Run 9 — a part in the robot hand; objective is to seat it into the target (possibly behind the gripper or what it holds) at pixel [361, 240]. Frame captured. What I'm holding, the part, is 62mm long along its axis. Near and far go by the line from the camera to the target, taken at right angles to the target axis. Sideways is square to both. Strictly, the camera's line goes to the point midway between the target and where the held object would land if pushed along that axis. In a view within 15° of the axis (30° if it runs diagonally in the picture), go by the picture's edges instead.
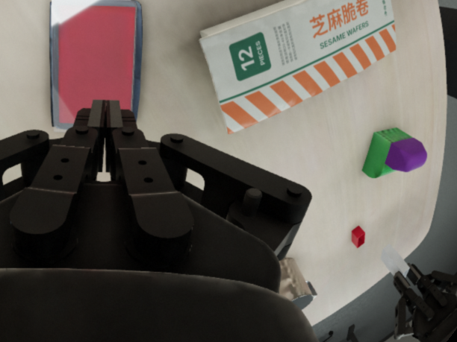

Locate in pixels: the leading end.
[384, 251]

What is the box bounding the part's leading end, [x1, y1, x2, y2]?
[380, 243, 389, 259]

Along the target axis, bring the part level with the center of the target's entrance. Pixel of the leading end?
[368, 232]

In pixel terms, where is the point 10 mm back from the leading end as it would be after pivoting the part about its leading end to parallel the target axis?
[388, 255]

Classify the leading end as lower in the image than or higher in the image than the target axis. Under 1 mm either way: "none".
higher

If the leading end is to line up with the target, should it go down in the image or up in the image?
down

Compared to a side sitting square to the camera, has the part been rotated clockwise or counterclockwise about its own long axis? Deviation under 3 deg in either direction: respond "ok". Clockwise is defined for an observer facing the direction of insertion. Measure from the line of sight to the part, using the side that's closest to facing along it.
clockwise
